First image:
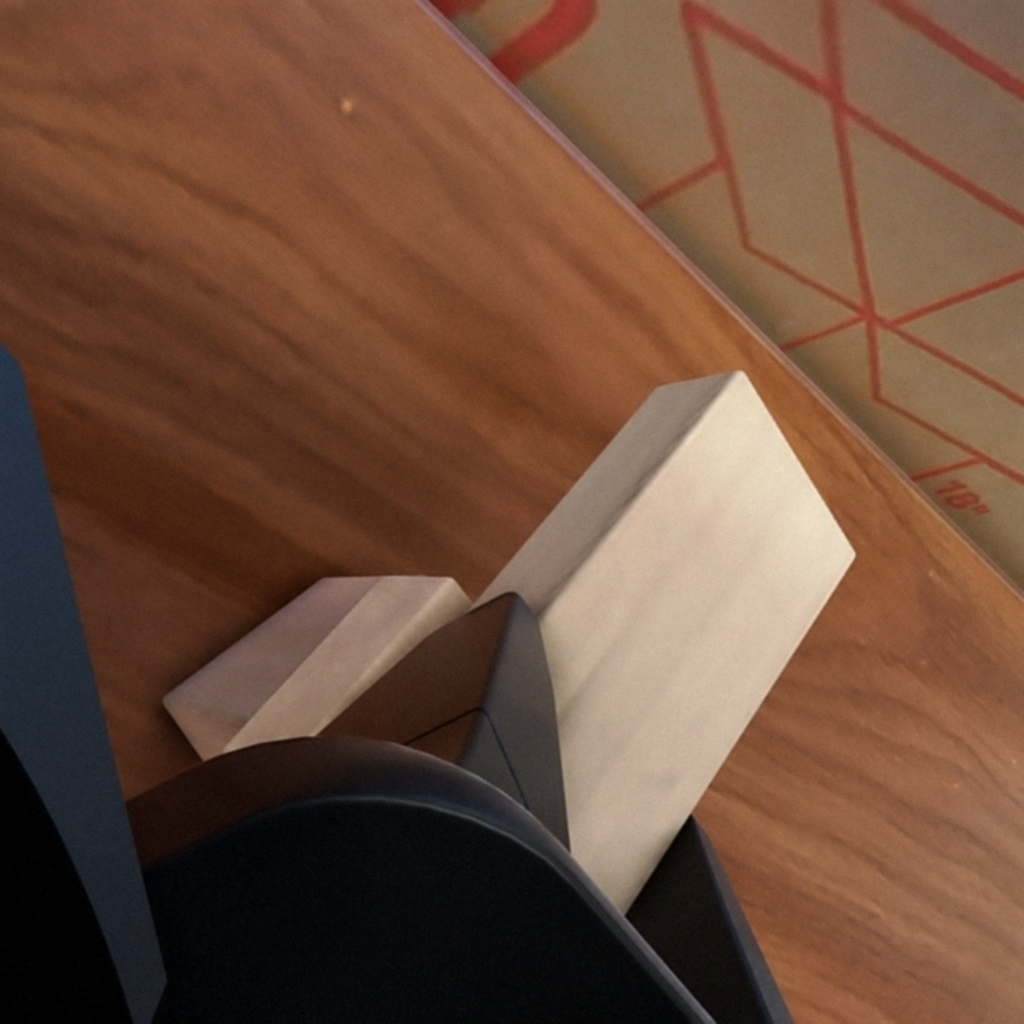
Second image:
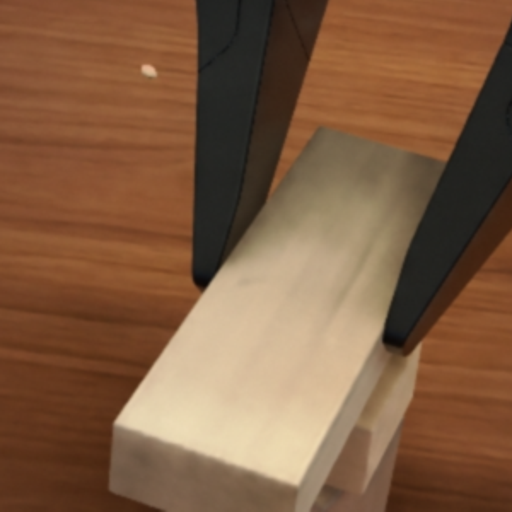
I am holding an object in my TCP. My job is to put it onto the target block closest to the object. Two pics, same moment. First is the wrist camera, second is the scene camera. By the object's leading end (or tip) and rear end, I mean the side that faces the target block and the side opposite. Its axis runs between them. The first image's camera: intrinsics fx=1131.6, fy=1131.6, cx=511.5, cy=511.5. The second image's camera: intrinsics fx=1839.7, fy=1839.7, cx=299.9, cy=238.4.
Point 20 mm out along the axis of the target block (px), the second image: (333, 260)
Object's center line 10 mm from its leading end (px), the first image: (566, 754)
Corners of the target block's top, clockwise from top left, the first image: (455, 570), (595, 750), (444, 953), (273, 771)
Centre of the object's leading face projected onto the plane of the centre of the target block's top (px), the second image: (297, 367)
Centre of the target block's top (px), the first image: (449, 760)
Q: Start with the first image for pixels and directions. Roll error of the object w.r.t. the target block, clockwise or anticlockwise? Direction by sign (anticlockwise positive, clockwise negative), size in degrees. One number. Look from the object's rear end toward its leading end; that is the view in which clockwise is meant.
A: 1
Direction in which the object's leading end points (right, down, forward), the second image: [-0.11, 0.79, 0.60]
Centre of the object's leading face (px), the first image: (509, 742)
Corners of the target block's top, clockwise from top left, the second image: (271, 281), (427, 331), (372, 432), (206, 376)
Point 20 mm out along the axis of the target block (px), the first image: (563, 789)
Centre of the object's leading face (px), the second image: (299, 348)
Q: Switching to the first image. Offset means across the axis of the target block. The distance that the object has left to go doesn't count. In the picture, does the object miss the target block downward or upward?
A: It misses upward in the picture.
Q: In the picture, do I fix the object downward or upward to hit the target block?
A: Fix it downward in the picture.
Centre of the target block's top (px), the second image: (319, 353)
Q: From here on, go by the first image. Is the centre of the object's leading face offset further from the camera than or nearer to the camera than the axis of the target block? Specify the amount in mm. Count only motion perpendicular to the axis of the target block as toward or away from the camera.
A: Further, 4.4 mm
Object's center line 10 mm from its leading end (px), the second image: (306, 302)
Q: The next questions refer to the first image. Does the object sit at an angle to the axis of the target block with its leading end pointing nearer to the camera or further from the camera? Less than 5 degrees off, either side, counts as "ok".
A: ok
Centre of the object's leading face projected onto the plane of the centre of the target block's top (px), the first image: (488, 737)
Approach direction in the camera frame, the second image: [-0.11, 0.80, 0.59]
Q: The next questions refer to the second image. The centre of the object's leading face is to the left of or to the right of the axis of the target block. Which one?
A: Left
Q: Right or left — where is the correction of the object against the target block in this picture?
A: Right
